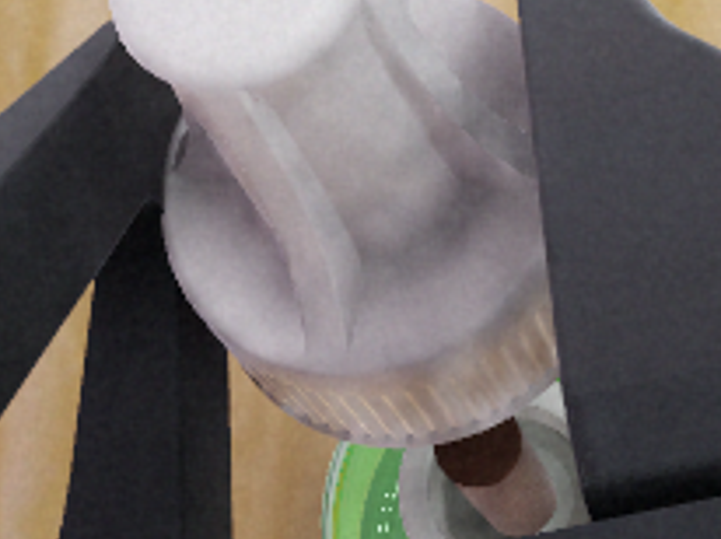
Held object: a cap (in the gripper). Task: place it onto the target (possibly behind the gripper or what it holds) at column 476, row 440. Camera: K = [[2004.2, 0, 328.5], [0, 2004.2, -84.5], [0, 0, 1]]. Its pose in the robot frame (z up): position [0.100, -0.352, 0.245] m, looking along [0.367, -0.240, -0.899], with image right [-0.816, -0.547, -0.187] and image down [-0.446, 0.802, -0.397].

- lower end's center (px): [412, 246]
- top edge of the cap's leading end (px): [417, 63]
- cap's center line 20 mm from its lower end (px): [334, 121]
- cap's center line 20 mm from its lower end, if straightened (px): [364, 166]
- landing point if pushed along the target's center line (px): [455, 317]

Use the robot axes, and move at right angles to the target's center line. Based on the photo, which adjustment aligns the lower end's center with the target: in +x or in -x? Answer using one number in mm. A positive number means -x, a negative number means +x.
6.7

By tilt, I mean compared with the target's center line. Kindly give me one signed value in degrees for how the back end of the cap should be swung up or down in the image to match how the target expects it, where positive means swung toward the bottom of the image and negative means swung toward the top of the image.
+9°

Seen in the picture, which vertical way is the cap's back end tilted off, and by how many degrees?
Up, 9°

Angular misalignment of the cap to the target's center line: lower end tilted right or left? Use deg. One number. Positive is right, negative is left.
6

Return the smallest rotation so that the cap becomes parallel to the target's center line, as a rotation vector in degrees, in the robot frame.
[-4, -10, 0]

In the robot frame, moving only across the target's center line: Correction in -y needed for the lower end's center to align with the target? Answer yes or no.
no

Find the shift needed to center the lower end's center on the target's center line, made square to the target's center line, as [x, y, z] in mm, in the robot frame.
[-6.7, 7.5, 0.0]

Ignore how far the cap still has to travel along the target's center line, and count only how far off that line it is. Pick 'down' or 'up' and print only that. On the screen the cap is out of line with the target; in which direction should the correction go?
down

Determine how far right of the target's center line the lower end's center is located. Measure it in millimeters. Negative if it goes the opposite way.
-1.4

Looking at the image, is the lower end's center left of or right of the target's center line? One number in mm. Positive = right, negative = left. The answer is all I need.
-1.4
